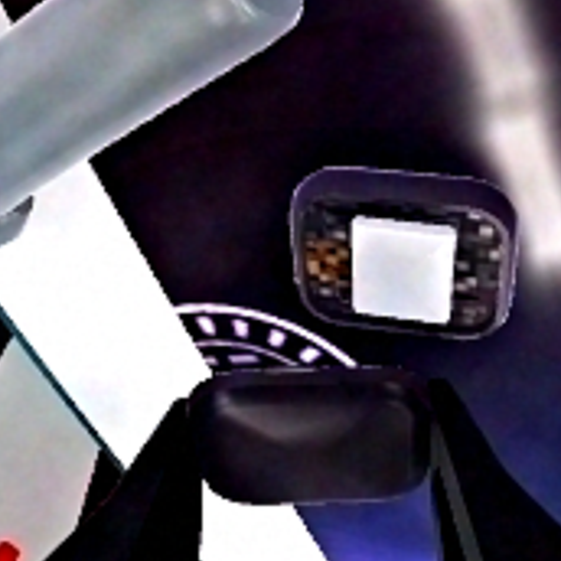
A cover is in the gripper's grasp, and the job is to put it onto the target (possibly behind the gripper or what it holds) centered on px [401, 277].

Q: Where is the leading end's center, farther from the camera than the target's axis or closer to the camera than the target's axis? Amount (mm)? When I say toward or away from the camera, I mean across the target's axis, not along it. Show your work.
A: Leading end at [312, 434], target at [401, 277]
Gap along the axis ≈ 35.4 mm
Pushed straight on, it lands at [352, 298]
Its miss has a component of 33.0 px farther from the camera
Scale that way ≈ 3.58 px/mm
Offset = 33.0 / 3.58 = 9.2 mm
So: Farther, 9.2 mm
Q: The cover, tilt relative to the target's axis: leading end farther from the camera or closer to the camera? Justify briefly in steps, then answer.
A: If it were straight, the cover would be seen about 54° from end-on
It's seen about 51° from end-on
Its back end leans 54 - 51 = 3° closer to the camera, so its leading end points farther from the camera
So: Farther
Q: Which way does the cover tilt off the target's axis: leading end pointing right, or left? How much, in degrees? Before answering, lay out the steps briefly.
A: Leading end at [312, 434]
10 mm back along its center line: [311, 479]
If it were straight, that would be at [298, 479]
The difference has a component of 12.8 px right
At about 5.85 px/mm, that's 12.8 / 5.85 = 2.2 mm
Its back end leans asin(2.2 / 10) = 13° that way, so its leading end points left
So: Left, 13°
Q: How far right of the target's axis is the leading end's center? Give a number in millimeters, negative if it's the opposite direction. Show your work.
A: Leading end at [312, 434], target at [401, 277]
Gap along the axis ≈ 35.4 mm
Pushed straight on, it lands at [352, 298]
Its miss has a component of 41.7 px left
Scale that way ≈ 5.0 px/mm
Offset = 41.7 / 5.0 = 8.3 mm
So: -8.3
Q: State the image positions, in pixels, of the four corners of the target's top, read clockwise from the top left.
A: [349, 224], [455, 236], [448, 327], [351, 315]
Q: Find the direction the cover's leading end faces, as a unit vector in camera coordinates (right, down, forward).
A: [0.01, -0.65, 0.76]
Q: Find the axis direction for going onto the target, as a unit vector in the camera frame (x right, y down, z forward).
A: [0.24, -0.66, 0.71]
